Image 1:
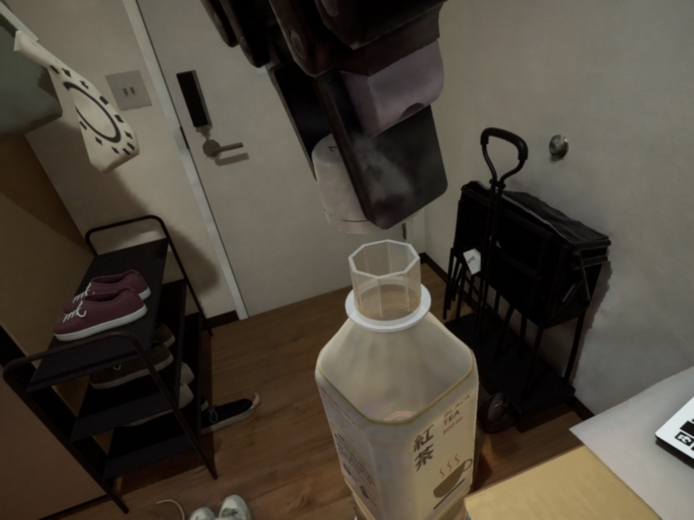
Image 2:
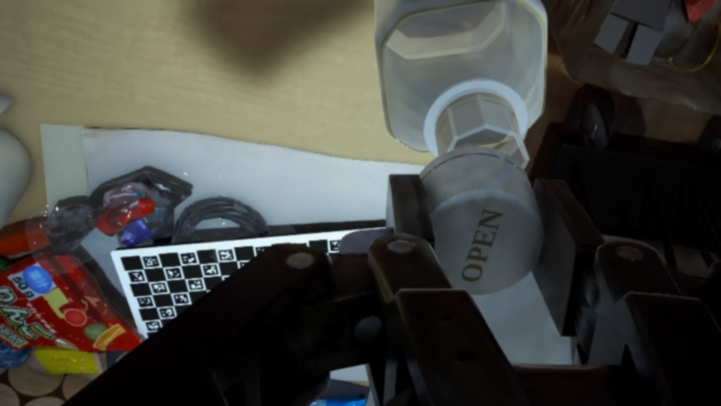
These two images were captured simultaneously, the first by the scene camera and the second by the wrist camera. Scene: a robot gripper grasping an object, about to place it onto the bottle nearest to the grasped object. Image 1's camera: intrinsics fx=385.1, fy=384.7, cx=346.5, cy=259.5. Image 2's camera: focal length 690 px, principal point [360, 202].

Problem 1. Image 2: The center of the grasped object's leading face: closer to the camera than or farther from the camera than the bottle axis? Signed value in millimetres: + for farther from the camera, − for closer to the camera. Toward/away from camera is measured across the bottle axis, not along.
-7

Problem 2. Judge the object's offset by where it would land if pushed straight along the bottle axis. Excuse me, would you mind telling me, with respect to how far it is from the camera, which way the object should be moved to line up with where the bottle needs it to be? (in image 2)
Farther from the camera

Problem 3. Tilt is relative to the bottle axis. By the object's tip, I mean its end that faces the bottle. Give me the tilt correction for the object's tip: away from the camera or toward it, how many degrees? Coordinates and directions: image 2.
Toward the camera, 7°
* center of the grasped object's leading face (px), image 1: [376, 204]
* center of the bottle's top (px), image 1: [382, 257]
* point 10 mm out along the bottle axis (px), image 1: [380, 233]
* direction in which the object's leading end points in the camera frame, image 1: [0.23, 0.78, 0.57]
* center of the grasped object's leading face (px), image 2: [470, 200]
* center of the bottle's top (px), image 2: [485, 162]
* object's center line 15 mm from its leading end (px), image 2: [478, 231]
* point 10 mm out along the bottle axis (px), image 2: [490, 182]
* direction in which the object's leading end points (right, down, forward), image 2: [0.01, -0.50, 0.86]
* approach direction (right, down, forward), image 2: [0.00, -0.60, 0.80]
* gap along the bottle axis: 25 mm
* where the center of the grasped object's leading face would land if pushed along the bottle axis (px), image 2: [458, 147]
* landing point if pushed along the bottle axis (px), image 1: [383, 272]

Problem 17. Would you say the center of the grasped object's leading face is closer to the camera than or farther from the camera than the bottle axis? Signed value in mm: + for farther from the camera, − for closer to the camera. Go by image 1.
-10

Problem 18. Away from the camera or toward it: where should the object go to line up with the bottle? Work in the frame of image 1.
Away from it

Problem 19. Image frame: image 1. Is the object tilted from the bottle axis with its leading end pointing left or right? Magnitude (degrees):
6 degrees right

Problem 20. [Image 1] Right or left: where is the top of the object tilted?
left

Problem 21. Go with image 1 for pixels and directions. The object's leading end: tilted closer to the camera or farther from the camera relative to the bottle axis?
farther

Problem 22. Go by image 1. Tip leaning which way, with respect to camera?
Away from the camera.
